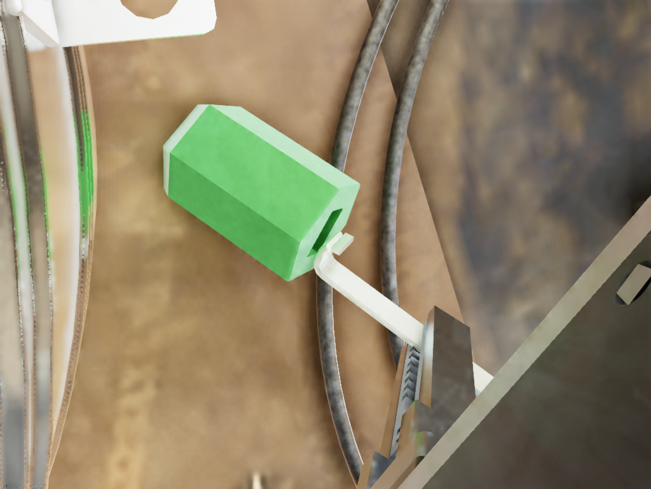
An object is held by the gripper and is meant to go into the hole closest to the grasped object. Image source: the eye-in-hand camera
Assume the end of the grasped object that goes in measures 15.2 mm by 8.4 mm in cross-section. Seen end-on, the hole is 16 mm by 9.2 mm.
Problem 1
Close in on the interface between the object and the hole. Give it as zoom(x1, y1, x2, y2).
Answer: zoom(270, 160, 490, 380)
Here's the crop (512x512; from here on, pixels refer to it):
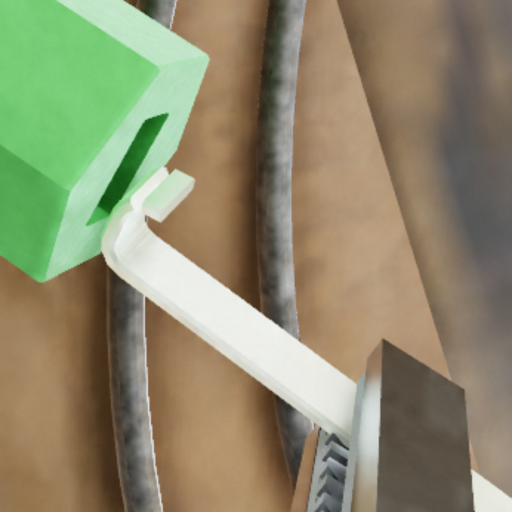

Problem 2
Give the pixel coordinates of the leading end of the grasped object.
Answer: (123, 204)

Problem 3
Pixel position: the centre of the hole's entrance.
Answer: (128, 168)

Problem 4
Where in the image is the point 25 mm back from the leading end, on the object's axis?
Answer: (281, 320)

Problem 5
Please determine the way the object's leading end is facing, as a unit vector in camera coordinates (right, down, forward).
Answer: [-0.79, -0.58, 0.18]

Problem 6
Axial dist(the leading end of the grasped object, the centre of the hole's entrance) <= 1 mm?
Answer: yes

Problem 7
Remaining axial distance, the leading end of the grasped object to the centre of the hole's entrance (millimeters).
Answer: 1 mm

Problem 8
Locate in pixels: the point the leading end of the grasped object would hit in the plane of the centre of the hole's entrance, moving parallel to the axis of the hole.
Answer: (117, 200)

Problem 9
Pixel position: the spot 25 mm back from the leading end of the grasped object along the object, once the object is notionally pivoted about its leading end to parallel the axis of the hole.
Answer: (284, 314)

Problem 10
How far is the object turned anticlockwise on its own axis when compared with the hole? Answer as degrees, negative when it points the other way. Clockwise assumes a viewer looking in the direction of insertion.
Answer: +27

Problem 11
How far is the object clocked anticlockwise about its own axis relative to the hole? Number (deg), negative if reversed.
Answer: +27

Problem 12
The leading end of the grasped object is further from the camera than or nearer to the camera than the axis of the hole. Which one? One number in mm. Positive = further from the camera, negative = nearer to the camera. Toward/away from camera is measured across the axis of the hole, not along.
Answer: +5

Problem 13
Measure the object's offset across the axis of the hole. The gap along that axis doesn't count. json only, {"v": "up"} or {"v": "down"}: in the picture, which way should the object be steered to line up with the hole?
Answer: {"v": "up"}

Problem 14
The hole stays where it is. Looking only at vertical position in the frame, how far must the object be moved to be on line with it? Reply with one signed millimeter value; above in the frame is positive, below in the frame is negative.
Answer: +4 mm

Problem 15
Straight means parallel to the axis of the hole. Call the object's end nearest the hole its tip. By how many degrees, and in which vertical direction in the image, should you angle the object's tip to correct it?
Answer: 2° down

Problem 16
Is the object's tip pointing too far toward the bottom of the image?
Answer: No

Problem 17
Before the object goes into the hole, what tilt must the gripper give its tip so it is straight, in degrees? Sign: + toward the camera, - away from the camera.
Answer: -3°

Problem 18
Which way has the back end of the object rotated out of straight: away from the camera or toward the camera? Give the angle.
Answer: Away from the camera, 3°

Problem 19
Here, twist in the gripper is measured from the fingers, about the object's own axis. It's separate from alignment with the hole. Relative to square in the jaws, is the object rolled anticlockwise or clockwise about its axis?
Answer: anticlockwise
